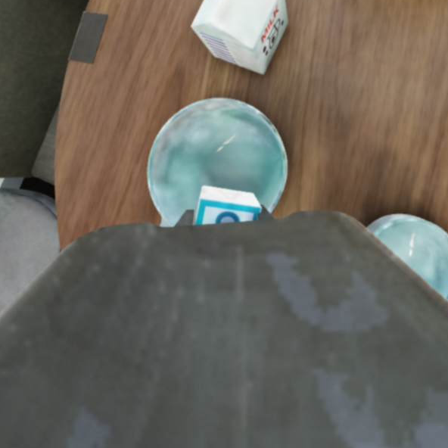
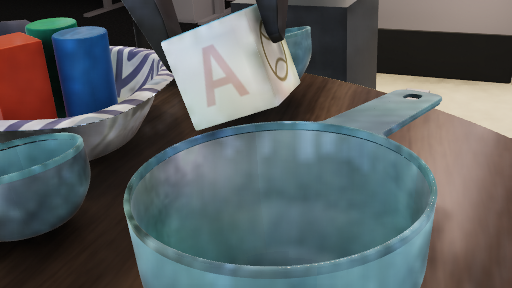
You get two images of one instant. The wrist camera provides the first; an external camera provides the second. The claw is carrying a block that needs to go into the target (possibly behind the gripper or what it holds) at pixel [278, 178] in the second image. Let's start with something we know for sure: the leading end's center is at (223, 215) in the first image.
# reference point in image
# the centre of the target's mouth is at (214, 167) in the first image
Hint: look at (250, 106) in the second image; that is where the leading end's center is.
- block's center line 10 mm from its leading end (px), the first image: (224, 220)
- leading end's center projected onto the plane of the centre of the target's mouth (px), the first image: (229, 212)

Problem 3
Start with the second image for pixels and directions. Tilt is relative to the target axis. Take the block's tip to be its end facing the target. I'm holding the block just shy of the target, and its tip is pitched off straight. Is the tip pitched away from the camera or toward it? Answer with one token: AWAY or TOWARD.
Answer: TOWARD

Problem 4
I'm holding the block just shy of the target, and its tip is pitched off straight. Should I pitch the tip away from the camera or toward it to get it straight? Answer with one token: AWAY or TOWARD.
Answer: AWAY
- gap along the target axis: 12.3 mm

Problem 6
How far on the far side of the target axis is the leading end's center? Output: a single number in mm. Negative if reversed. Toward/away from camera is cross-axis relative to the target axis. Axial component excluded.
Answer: +28.3

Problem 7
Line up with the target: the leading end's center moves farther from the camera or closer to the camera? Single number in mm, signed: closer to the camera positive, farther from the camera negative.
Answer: +28.3
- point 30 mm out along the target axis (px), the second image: (274, 82)
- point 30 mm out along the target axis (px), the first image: (195, 165)
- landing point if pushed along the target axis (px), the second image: (252, 140)
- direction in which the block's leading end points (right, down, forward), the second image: [0.35, 0.91, 0.21]

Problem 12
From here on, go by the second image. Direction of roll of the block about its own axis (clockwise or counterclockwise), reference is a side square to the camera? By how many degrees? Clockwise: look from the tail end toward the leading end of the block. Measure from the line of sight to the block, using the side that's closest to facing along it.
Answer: clockwise, 22.2 deg

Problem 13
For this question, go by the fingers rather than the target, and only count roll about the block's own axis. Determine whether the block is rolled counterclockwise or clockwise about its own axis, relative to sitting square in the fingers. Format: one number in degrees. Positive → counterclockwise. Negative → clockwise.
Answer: -11.8

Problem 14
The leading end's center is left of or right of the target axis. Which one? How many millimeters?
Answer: left, 7.6 mm
